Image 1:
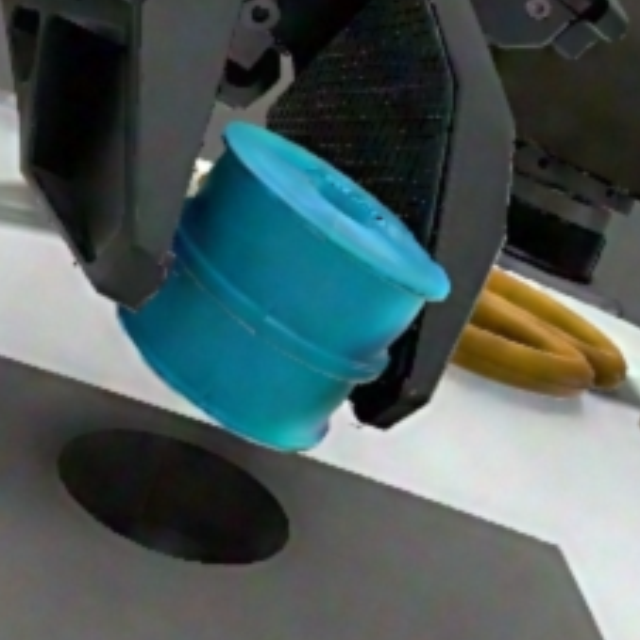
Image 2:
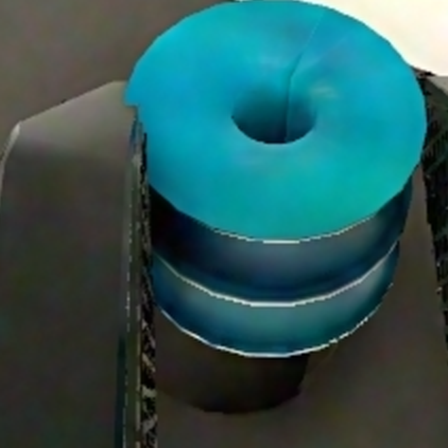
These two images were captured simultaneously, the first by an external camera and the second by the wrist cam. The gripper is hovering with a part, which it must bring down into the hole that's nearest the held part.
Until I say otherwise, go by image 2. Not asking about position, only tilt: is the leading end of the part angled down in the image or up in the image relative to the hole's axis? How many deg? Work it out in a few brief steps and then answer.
Leading end at (265, 237)
10 mm back along its center line: (270, 162)
If it were straight, that would be at (302, 187)
The difference has a component of 24.1 px up in the image
At about 12.79 px/mm, that's 24.1 / 12.79 = 1.9 mm
Its back end leans asin(1.9 / 10) = 11° that way, so its leading end points down in the image
Final answer: down, 11°
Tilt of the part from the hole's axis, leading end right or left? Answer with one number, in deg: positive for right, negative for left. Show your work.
Leading end at (265, 237)
10 mm back along its center line: (270, 162)
If it were straight, that would be at (302, 187)
The difference has a component of 29.4 px left
At about 13.56 px/mm, that's 29.4 / 13.56 = 2.2 mm
Its back end leans asin(2.2 / 10) = 13° that way, so its leading end points right
Final answer: 13
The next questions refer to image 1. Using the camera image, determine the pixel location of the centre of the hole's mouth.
(175, 490)
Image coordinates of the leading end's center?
(223, 360)
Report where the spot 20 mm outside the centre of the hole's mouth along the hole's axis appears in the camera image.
(253, 279)
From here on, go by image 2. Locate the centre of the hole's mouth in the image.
(225, 290)
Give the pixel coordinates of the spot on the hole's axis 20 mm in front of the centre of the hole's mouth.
(291, 201)
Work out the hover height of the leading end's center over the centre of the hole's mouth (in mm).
12.8 mm
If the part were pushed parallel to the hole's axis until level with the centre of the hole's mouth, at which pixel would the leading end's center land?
(225, 290)
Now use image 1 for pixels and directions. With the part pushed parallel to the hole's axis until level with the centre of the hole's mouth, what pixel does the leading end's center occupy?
(175, 490)
